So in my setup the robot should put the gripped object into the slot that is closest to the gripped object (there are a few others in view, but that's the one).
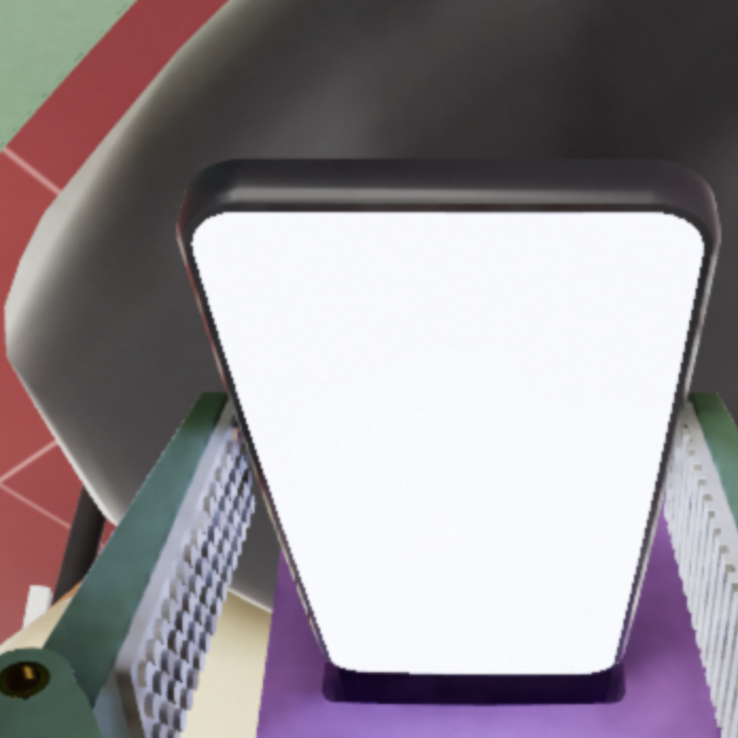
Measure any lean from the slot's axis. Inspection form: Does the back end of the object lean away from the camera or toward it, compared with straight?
The back end leans 6° toward the camera.
